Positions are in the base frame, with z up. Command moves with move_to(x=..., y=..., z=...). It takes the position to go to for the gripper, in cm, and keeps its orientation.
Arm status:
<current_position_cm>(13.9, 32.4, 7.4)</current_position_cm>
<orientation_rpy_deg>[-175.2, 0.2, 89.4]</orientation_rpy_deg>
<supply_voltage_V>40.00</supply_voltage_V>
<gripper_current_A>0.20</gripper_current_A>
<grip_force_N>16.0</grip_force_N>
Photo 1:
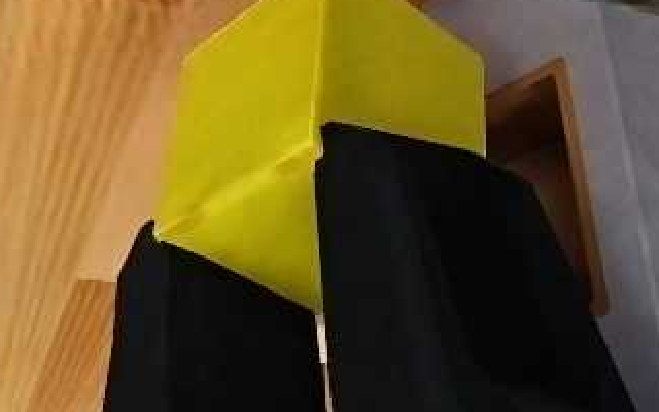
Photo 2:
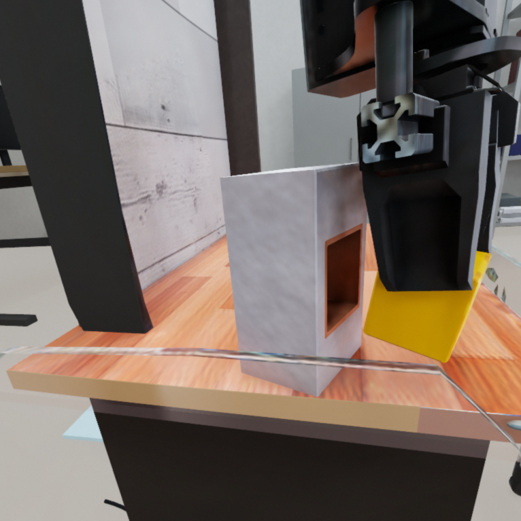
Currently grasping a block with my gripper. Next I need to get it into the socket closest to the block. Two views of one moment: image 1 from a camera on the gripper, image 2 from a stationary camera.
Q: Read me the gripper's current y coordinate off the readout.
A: 32.4
